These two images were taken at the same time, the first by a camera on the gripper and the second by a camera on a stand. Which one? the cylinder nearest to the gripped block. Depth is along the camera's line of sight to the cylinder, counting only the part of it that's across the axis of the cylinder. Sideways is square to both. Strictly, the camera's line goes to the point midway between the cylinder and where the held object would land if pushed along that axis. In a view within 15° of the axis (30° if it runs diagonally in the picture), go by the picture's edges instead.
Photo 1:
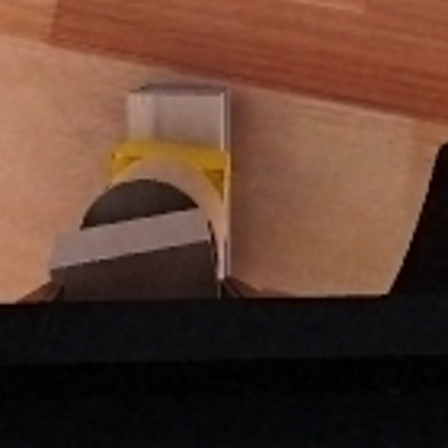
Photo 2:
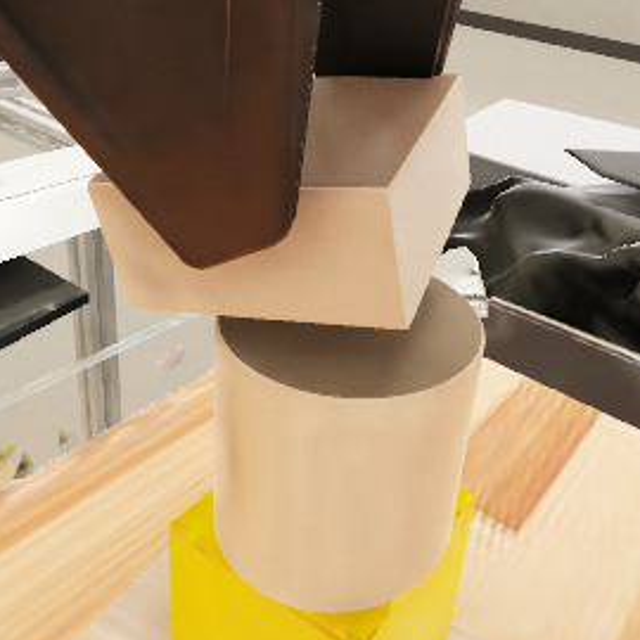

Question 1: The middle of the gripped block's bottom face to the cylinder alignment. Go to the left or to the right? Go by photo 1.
Left
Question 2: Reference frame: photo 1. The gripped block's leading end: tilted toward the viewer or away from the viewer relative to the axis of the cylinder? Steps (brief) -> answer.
Leading end at (141, 295)
10 mm back along its center line: (142, 323)
If it were straight, that would be at (133, 313)
The difference has a component of 4.1 px away from the viewer
At about 5.87 px/mm, that's 4.1 / 5.87 = 0.7 mm
Its back end leans asin(0.7 / 10) = 4° that way, so its leading end points toward the viewer
Final answer: Toward
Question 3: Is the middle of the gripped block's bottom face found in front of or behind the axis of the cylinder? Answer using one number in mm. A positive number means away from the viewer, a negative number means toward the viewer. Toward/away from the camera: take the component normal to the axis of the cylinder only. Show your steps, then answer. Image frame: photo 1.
Photo 1: leading end at (141, 295), cylinder at (145, 256)
Photo 2: leading end at (318, 241), cylinder at (353, 314)
Let g be the gap along the axis, d the offset away from photo 1's camera, and s the offset to the right in photo 1
s ≈ 2.7 mm
In photo 1 it looks 6.2 mm out along the axis: 0.29 g + 0.96 d - 0.03 s = 6.2
In photo 2 it looks 7.7 mm out along the axis: 0.85 g + 0.42 d - 0.31 s = 7.7
Solving: g = 8.0 mm, d = 4.1 mm
Final answer: 4.1
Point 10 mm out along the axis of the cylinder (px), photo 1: (137, 270)
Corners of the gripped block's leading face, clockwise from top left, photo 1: (54, 233), (204, 206), (229, 358), (78, 386)
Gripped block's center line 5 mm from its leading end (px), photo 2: (310, 201)
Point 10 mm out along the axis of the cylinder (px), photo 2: (360, 235)
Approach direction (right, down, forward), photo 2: [-0.11, 0.91, 0.39]
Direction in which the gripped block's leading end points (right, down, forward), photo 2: [0.11, 0.88, 0.46]
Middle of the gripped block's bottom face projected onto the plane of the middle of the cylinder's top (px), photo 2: (313, 303)
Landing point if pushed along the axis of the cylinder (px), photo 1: (147, 282)
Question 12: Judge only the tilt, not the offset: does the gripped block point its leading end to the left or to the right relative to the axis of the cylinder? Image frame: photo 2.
Right
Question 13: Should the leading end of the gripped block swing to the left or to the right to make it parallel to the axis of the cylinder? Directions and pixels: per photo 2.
Left
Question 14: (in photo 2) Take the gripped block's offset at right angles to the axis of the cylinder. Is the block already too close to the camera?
No
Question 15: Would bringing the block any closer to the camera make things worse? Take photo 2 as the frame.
No
